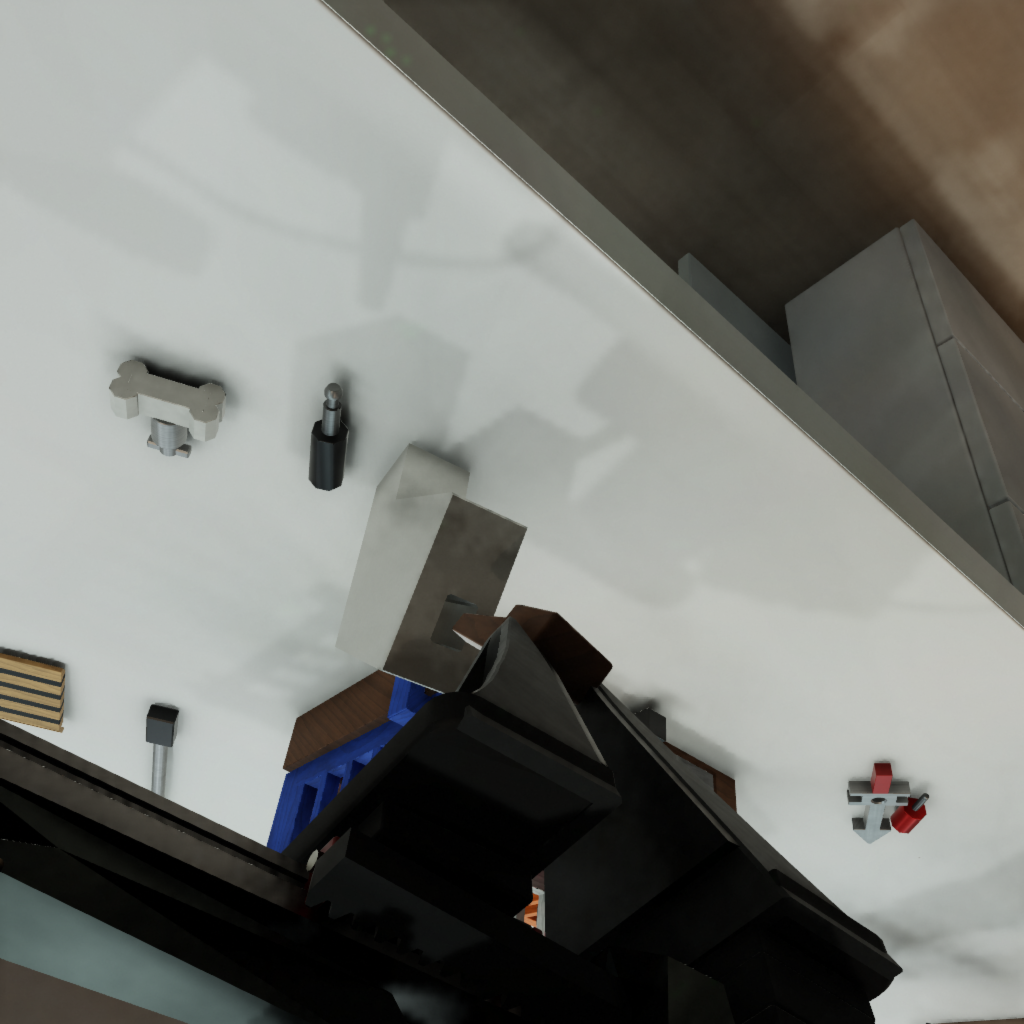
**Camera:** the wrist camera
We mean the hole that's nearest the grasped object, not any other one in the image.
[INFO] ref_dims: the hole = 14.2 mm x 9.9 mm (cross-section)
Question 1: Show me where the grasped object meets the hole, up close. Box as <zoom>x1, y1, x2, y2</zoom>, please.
<zoom>350, 560, 500, 710</zoom>
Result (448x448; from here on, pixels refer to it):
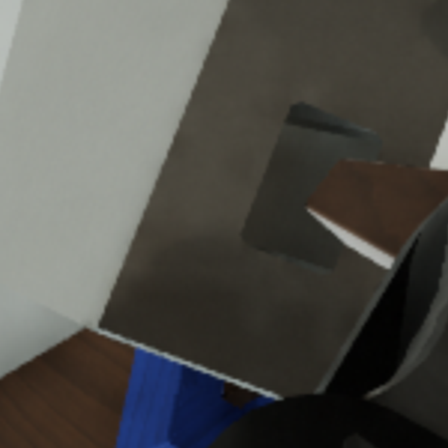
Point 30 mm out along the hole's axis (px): (432, 219)
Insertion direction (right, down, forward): [-0.39, 0.02, 0.92]
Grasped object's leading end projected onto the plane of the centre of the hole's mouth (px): (276, 183)
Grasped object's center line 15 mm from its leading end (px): (409, 221)
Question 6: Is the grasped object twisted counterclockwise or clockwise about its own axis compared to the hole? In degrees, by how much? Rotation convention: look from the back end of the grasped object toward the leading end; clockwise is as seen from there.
Clockwise, 18 deg
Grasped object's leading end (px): (345, 201)
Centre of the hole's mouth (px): (312, 188)
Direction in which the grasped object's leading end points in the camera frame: [-0.39, 0.00, 0.92]
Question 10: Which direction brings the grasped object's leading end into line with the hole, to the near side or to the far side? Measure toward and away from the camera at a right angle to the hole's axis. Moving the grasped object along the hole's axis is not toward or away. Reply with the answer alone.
Far side
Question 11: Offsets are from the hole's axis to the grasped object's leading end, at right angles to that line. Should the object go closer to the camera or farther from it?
Farther
